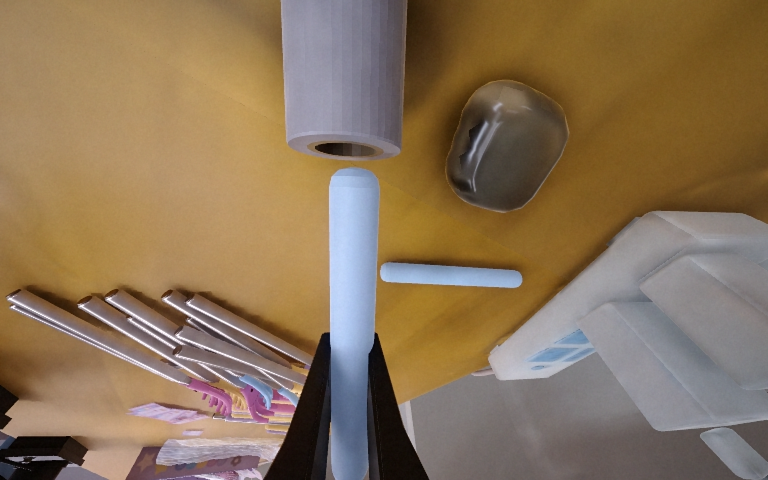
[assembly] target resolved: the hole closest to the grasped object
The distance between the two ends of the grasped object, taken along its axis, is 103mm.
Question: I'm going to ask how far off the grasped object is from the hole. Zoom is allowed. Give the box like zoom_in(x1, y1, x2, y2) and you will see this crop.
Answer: zoom_in(230, 60, 490, 320)
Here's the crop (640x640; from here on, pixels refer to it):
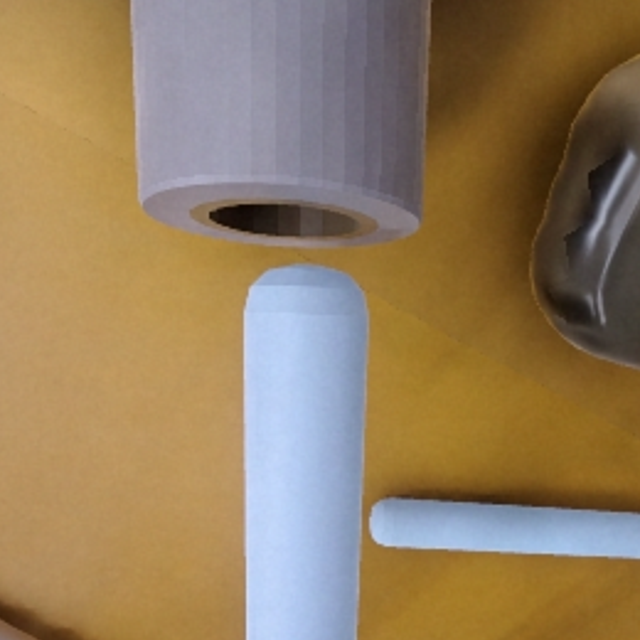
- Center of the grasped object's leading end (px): [308, 265]
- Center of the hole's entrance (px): [286, 222]
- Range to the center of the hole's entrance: 6.5 cm
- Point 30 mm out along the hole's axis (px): [286, 494]
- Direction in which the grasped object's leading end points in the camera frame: [0.04, -0.98, -0.20]
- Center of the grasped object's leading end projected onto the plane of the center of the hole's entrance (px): [308, 222]
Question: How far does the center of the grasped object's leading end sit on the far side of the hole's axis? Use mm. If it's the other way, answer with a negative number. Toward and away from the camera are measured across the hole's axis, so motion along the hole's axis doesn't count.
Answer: -1
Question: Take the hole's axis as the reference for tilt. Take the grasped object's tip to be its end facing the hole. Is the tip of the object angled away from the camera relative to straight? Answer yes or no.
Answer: no
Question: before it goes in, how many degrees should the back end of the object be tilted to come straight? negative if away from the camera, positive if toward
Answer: +2.6°
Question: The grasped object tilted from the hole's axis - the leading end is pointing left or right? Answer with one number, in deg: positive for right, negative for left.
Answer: 0.4
